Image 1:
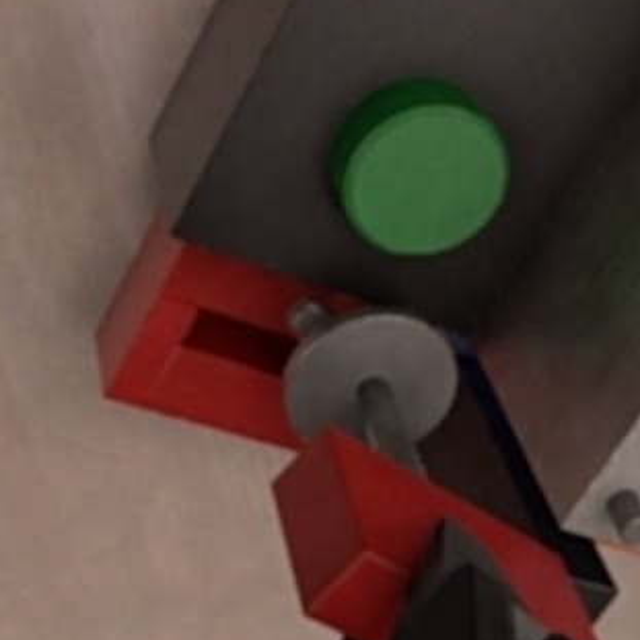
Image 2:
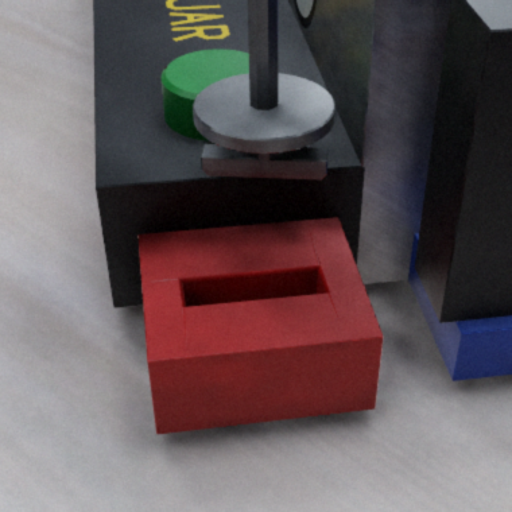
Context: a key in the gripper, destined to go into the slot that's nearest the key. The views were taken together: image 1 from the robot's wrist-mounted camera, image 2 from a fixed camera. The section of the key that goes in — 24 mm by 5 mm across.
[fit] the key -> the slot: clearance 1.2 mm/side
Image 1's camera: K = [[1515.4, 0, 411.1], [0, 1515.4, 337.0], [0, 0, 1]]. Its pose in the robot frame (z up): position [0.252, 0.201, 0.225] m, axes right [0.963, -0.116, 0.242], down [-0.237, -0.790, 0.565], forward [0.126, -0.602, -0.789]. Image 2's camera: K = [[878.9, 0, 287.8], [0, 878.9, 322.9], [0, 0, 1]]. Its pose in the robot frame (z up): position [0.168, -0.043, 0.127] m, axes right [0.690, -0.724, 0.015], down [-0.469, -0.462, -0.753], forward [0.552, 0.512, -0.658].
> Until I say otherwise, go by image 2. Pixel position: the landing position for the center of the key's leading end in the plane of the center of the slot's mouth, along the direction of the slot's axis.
(265, 235)
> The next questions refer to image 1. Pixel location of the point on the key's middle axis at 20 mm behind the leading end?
(380, 411)
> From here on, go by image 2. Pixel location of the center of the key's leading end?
(265, 174)
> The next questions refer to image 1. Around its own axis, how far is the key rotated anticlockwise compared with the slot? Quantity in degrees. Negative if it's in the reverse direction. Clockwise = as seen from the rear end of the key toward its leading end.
-13
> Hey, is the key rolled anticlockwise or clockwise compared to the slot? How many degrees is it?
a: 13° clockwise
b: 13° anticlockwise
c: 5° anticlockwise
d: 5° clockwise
a
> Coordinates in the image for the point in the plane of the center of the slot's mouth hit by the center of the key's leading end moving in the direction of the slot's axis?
(333, 283)
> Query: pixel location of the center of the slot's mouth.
(264, 350)
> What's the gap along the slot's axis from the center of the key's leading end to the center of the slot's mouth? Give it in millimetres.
14.5 mm
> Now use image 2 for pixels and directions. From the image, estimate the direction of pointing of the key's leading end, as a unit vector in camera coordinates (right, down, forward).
[-0.01, 0.75, 0.66]
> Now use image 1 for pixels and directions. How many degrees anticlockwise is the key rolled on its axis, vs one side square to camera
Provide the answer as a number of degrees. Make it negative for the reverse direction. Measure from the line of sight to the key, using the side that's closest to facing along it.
32
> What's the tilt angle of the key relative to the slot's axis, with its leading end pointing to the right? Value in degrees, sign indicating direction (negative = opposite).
0
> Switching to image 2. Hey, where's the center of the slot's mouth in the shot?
(253, 285)
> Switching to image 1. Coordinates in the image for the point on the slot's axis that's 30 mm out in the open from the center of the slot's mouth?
(298, 464)
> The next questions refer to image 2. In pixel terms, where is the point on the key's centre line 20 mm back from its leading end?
(263, 77)
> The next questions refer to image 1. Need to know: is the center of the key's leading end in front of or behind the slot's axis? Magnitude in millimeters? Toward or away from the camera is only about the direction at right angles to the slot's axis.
8.5 mm in front
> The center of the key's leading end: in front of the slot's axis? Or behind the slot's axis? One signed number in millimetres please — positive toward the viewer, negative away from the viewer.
8.5
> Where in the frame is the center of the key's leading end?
(351, 333)
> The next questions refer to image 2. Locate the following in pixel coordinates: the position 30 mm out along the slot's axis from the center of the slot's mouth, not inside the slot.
(251, 146)
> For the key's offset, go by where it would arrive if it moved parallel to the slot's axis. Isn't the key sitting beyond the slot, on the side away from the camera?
Yes
